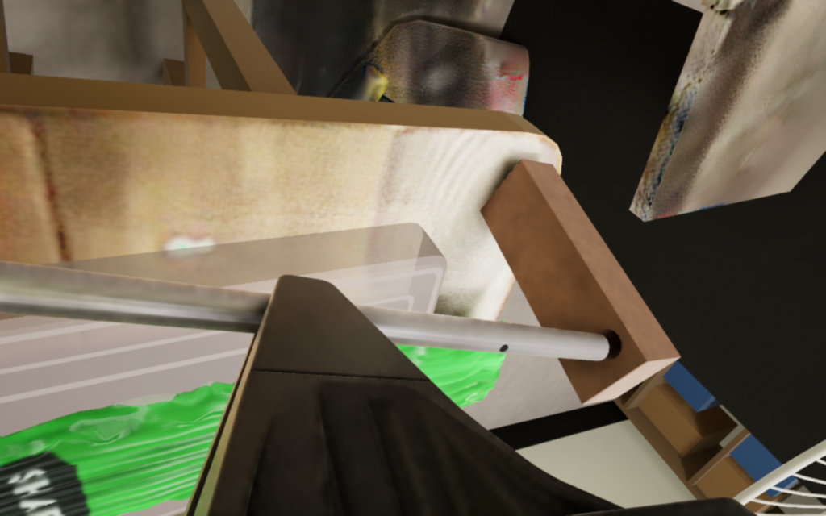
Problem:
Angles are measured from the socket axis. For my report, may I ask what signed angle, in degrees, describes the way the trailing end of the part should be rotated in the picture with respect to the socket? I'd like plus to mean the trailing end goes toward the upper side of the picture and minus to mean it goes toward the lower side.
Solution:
-7.4°
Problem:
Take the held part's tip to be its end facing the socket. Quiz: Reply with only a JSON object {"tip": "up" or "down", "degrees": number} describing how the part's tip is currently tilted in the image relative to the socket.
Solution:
{"tip": "down", "degrees": 7.4}
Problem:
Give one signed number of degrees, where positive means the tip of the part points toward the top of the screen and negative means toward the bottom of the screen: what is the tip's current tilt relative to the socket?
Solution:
-7.4
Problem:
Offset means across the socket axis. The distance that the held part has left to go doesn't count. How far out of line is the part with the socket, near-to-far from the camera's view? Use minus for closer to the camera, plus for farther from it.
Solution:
-1.8 mm
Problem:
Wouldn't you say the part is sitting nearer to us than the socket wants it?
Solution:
Yes
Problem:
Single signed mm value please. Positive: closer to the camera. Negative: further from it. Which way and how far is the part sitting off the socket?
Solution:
1.8
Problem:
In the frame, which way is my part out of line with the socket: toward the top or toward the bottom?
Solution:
bottom
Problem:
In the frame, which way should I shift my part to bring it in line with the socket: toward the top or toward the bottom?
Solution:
top
